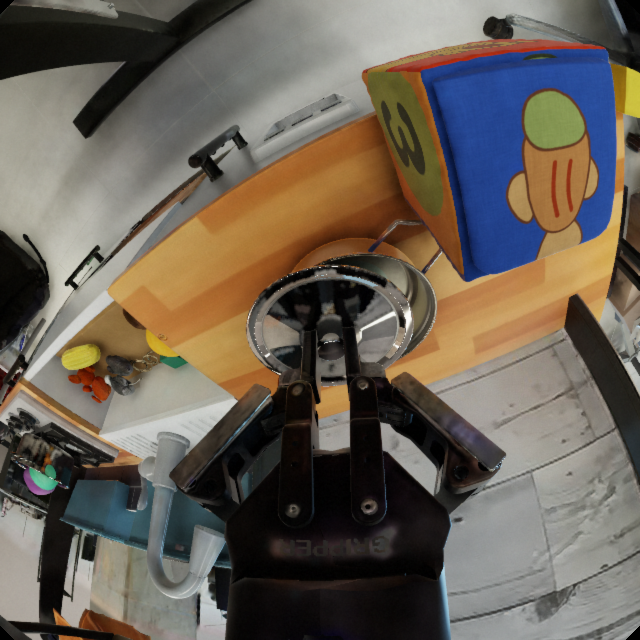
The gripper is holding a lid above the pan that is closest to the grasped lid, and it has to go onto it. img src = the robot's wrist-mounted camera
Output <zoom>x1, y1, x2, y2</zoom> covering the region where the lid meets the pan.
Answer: <zoom>160, 110, 540, 490</zoom>
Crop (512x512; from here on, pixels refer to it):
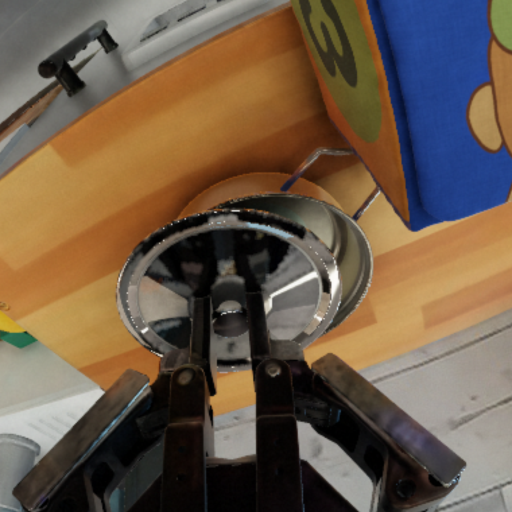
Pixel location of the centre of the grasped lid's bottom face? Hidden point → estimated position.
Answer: (230, 301)
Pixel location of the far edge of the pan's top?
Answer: (271, 352)
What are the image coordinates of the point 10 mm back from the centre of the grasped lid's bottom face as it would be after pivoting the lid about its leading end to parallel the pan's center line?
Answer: (231, 319)
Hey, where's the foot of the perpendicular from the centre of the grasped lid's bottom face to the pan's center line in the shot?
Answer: (268, 297)
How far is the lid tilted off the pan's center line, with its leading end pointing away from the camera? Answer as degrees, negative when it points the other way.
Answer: 2
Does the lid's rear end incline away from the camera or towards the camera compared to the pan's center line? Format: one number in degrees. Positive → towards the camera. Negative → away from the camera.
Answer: 2
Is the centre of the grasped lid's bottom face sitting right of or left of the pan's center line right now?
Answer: Left
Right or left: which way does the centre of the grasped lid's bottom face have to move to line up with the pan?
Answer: Right
